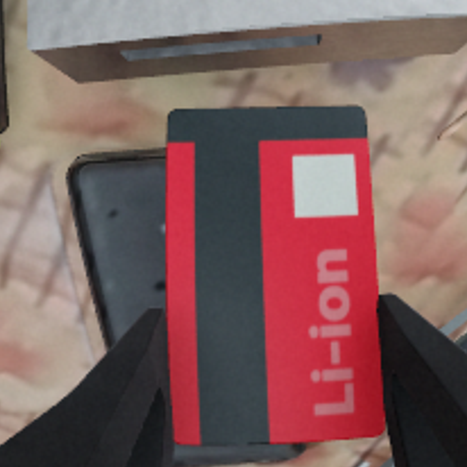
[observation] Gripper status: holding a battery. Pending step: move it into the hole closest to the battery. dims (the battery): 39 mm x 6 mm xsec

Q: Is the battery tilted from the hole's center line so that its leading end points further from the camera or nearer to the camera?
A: Further

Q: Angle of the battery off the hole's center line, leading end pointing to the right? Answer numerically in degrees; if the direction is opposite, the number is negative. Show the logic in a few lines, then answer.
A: Leading end at (266, 111)
50 mm back along its center line: (275, 368)
If it were straight, that would be at (288, 360)
The difference has a component of 15.2 px to the left
At about 5.23 px/mm, that's 15.2 / 5.23 = 2.9 mm
Its back end leans asin(2.9 / 50) = 3° that way, so its leading end points to the right
So: 3

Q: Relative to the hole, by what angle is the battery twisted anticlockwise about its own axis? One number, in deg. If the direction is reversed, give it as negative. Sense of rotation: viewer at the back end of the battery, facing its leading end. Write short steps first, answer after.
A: Across its leading end, its midline runs from (169, 113) to (362, 109)
Matched to the hole, that would run from (169, 113) to (363, 108)
So it's rolled about 1° clockwise
So: -1

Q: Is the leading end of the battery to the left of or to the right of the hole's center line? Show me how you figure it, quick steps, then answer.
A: Leading end at (266, 111), hole at (221, 47)
Gap along the axis ≈ 13.8 mm
Pushed straight in, it lands at (261, 44)
Its miss has a component of 39.7 px to the right
Scale that way ≈ 4.92 px/mm
Offset = 39.7 / 4.92 = 8.1 mm
So: Right

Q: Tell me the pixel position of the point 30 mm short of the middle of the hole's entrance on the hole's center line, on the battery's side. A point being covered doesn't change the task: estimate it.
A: (232, 196)

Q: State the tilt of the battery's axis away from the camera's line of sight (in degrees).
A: 71

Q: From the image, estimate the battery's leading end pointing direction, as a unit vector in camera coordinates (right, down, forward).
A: [-0.04, -0.95, 0.32]

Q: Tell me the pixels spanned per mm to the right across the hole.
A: 4.9
